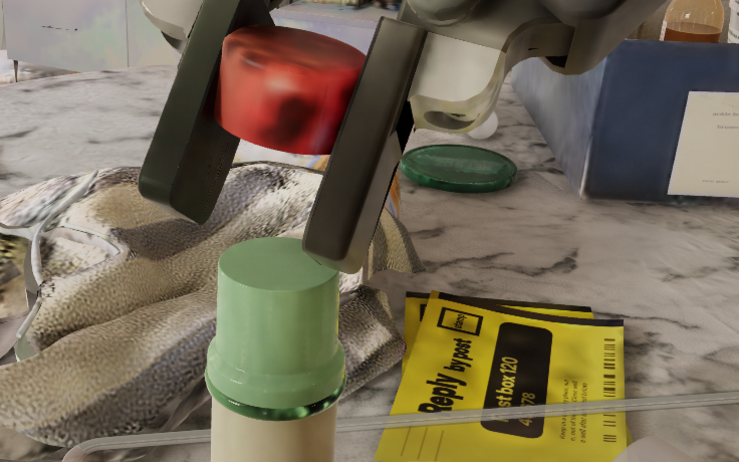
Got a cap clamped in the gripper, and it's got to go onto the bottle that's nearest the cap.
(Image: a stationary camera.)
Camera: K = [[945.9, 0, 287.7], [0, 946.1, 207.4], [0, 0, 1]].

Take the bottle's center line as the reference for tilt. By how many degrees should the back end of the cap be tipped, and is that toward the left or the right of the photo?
10°, toward the left.
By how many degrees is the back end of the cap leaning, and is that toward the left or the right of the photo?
10°, toward the right.
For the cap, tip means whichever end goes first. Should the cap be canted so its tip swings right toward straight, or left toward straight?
Right
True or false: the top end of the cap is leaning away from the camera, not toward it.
False
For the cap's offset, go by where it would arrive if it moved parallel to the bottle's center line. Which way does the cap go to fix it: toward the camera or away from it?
Away from the camera, 4.0 mm.
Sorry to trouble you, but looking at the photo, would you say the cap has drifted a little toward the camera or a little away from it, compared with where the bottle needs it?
toward
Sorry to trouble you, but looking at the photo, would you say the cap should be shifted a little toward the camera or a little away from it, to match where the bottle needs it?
away
